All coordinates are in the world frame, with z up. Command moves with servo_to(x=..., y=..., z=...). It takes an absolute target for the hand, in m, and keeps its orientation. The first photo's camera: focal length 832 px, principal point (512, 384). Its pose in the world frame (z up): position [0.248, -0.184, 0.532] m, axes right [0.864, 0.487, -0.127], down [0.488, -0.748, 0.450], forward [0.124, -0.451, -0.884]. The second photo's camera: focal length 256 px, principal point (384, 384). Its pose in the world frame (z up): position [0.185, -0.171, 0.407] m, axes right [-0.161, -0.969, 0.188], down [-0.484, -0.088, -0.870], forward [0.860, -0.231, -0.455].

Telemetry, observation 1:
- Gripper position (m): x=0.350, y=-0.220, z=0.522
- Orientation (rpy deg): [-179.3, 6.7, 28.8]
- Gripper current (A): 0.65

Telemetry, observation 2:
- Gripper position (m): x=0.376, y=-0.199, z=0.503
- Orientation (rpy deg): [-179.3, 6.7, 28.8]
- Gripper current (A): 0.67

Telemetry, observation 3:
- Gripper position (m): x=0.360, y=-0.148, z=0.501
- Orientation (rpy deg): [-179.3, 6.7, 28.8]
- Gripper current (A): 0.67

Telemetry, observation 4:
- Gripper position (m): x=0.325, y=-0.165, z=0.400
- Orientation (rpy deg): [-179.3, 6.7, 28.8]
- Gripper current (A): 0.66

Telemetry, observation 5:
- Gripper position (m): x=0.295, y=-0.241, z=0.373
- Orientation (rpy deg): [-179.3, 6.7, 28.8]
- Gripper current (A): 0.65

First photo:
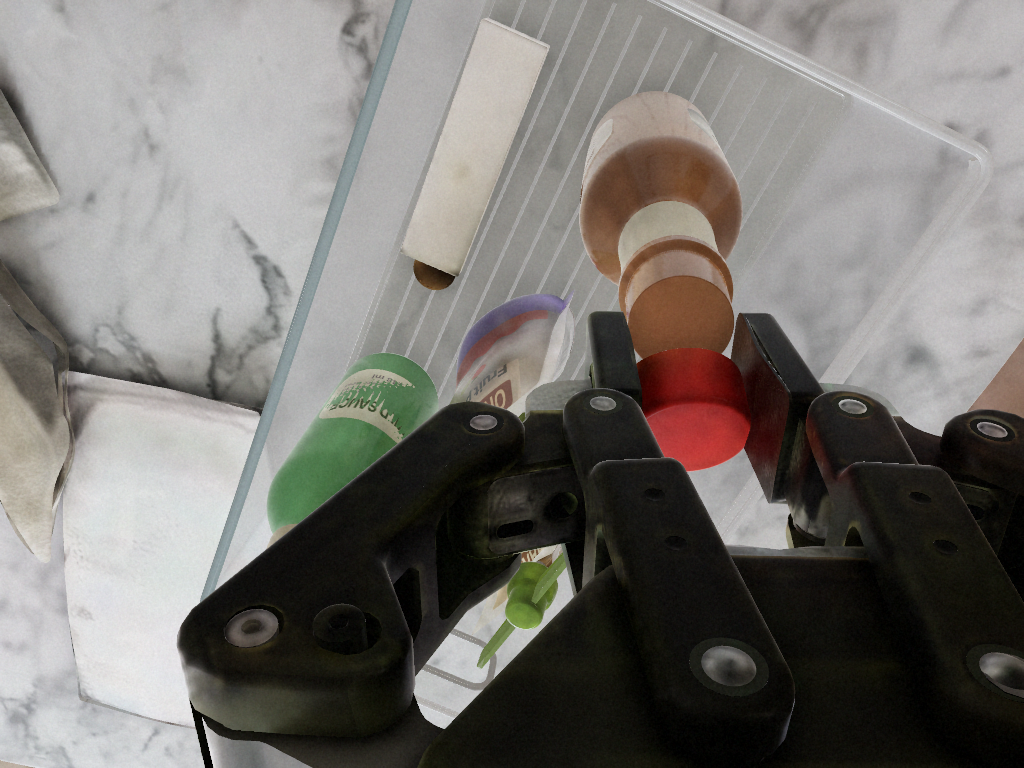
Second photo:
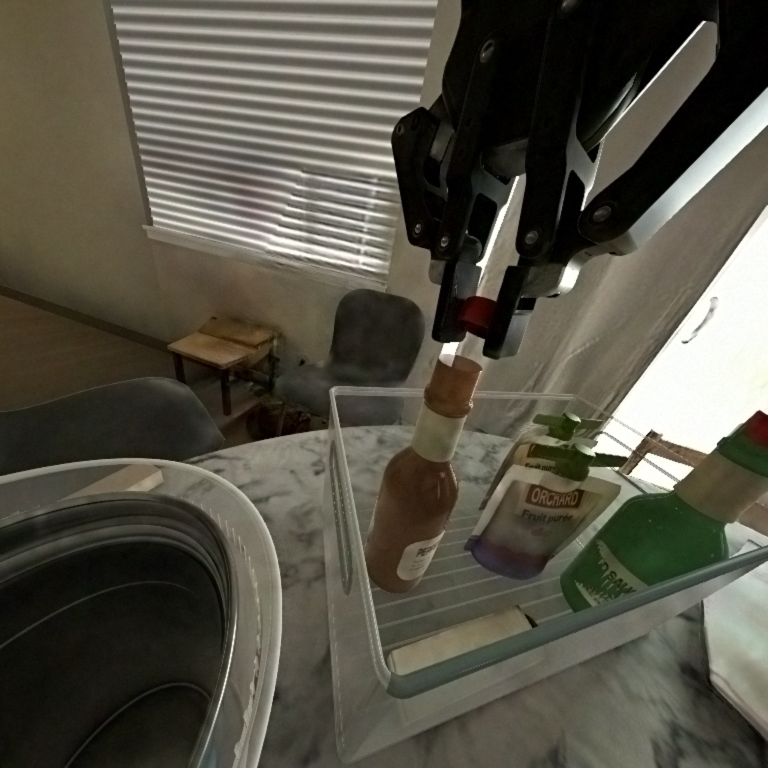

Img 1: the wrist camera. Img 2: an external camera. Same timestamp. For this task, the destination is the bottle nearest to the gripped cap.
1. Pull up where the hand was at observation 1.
x=0.350, y=-0.220, z=0.522
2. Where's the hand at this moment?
x=0.295, y=-0.241, z=0.373
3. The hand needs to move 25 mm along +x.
servo_to(x=0.320, y=-0.241, z=0.373)
